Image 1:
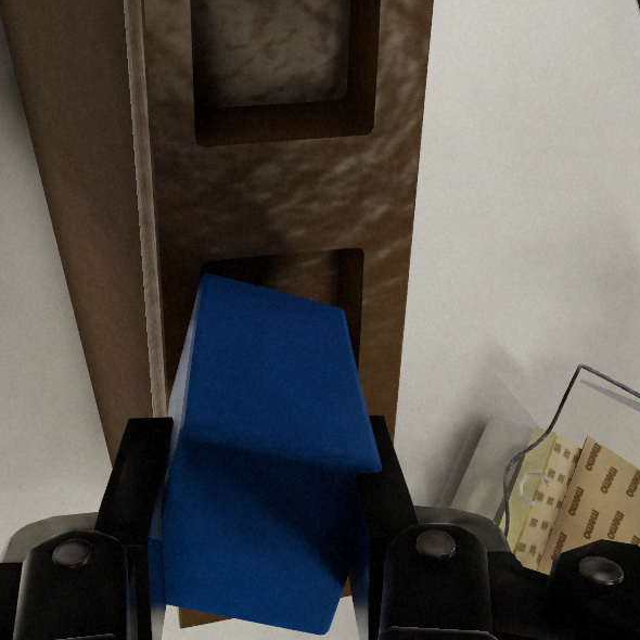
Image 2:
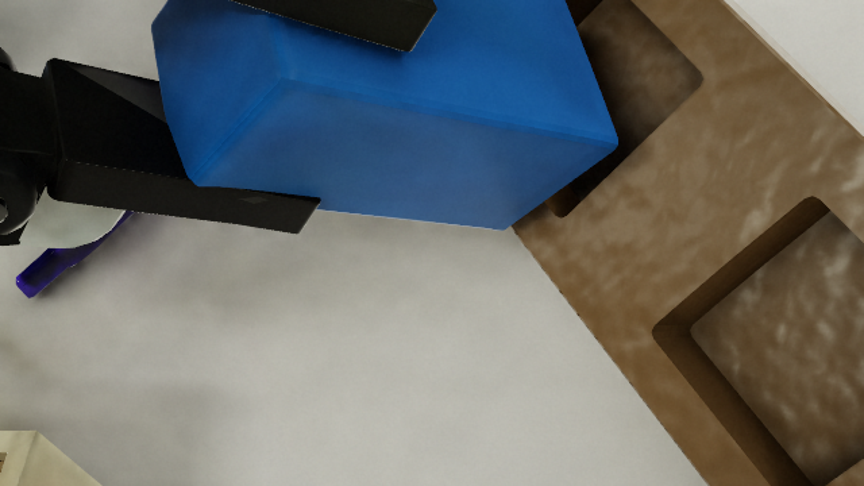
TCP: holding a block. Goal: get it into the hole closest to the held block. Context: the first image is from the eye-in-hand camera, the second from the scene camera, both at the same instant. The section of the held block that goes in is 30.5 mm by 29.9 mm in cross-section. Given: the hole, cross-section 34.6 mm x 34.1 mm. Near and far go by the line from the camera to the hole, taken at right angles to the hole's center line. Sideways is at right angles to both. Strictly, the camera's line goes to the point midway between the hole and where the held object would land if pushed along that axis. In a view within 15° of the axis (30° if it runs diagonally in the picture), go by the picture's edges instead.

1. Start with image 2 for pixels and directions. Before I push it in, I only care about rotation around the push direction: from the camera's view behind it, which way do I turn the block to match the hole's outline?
Counterclockwise
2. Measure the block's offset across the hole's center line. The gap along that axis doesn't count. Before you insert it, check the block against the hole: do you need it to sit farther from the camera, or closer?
Closer
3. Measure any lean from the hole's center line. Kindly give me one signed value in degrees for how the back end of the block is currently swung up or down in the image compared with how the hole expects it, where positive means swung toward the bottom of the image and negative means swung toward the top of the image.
+6°
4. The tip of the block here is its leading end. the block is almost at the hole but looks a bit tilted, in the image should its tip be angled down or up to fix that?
its tip should be angled down.
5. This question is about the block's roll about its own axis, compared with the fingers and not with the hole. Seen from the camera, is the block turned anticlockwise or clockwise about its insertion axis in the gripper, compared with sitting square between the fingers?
Clockwise
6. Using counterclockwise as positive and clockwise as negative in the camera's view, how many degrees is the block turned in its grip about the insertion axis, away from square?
-15°
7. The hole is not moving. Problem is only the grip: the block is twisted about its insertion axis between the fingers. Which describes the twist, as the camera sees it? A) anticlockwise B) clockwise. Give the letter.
B
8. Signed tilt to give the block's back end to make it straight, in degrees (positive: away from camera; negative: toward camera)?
-16°
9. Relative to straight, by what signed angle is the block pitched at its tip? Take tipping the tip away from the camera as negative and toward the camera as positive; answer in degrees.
+16°
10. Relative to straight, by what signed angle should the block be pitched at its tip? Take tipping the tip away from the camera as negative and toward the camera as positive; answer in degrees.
-16°
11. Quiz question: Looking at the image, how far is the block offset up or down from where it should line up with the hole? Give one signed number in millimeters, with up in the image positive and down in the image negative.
-7 mm
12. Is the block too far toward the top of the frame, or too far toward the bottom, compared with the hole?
Too far toward the bottom
